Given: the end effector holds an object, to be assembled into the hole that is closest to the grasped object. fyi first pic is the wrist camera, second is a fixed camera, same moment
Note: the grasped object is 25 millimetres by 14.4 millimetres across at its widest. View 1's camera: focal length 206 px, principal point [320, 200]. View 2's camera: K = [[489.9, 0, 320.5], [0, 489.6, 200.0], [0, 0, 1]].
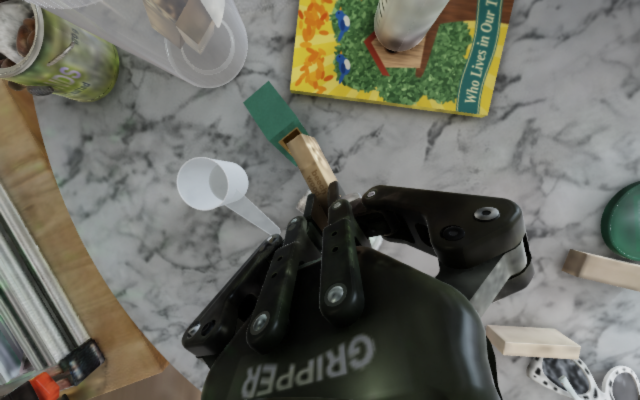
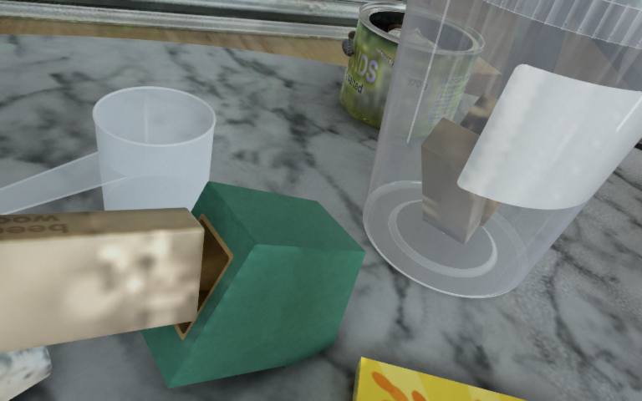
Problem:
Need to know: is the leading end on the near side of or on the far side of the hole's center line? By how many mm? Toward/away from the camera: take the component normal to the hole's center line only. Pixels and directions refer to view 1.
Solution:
9.5 mm to the near side
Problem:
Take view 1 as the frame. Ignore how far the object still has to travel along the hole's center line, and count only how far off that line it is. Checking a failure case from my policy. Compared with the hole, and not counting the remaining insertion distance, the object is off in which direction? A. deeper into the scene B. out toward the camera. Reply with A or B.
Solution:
B
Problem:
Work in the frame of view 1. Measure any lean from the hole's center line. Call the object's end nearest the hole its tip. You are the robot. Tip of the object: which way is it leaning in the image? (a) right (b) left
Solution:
a
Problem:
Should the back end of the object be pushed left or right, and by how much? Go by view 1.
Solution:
Right, 9°
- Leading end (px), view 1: [301, 140]
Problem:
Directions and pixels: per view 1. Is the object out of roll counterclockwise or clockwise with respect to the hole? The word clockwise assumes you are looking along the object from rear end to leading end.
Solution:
Counterclockwise
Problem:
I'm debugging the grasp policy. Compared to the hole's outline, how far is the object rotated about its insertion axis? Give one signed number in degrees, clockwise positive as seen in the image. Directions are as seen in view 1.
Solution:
-16°
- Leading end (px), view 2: [192, 263]
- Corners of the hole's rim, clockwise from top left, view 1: [279, 142], [296, 128], [309, 145], [294, 157]
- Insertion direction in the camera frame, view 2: [0.64, 0.12, 0.76]
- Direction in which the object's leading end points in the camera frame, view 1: [-0.46, -0.89, 0.04]
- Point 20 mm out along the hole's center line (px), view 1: [307, 160]
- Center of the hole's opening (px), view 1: [295, 143]
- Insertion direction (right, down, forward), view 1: [-0.53, -0.77, 0.36]
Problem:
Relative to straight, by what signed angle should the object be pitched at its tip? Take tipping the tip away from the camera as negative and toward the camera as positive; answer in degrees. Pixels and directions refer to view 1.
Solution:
-18°
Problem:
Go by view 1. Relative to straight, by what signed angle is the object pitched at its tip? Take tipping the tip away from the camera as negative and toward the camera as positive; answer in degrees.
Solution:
+18°
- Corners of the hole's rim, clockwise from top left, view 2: [201, 217], [229, 258], [183, 335], [159, 292]
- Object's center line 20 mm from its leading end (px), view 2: [105, 272]
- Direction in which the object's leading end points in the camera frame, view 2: [0.85, -0.03, 0.53]
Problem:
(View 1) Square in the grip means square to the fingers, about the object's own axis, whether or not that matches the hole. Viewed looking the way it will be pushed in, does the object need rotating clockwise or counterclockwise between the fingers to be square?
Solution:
clockwise
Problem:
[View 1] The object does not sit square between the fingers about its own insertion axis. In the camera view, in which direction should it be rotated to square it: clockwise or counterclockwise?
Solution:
Clockwise
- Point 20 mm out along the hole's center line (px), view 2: [123, 276]
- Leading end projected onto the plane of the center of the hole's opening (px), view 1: [296, 133]
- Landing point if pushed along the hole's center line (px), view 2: [216, 263]
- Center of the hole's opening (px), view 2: [192, 276]
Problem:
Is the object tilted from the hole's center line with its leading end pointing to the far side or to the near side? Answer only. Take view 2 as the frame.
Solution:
Near side
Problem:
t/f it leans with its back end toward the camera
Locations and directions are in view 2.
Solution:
false
